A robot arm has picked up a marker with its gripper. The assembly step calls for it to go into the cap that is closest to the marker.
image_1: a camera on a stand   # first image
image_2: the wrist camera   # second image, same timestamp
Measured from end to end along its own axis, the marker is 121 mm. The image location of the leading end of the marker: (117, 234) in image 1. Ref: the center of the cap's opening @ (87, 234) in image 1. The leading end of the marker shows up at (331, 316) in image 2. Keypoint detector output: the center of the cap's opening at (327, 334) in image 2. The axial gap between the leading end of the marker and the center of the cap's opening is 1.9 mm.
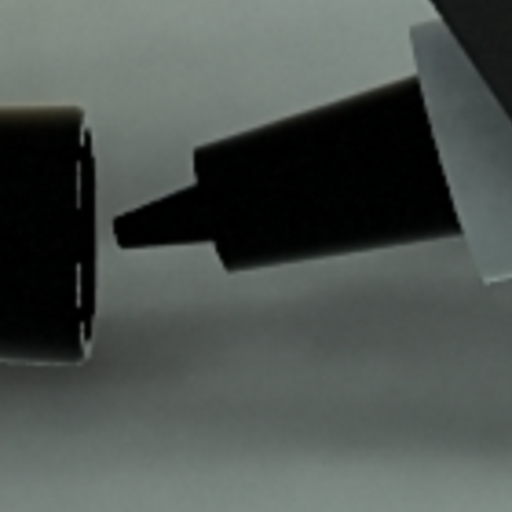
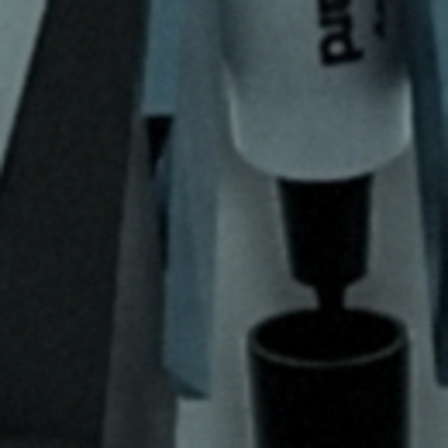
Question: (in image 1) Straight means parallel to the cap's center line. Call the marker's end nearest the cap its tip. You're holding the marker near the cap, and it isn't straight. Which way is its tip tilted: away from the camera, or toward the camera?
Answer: away

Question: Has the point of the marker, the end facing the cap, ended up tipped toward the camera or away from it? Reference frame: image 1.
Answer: Away from it

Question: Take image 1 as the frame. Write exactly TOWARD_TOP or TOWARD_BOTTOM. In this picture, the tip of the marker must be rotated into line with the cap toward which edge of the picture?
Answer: TOWARD_TOP

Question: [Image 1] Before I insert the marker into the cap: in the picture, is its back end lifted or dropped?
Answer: Lifted

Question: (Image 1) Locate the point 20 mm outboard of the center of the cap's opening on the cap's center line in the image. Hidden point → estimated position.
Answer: (428, 240)

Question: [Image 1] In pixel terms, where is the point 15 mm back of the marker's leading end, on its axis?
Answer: (362, 174)

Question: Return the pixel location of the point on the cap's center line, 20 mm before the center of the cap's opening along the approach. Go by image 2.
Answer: (318, 127)

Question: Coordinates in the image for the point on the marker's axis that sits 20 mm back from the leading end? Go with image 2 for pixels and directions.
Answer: (321, 132)

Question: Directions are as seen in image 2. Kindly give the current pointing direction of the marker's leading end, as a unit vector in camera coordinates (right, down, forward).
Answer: [0.06, 0.90, 0.43]

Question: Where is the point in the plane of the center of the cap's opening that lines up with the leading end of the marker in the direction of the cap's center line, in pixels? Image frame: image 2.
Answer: (332, 335)

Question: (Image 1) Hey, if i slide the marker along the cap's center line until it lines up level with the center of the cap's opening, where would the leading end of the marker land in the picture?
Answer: (86, 233)

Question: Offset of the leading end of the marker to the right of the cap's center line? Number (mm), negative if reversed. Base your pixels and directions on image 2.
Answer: 0.5

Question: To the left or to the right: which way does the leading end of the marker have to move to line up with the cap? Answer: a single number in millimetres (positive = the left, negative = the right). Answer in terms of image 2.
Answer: 0.5
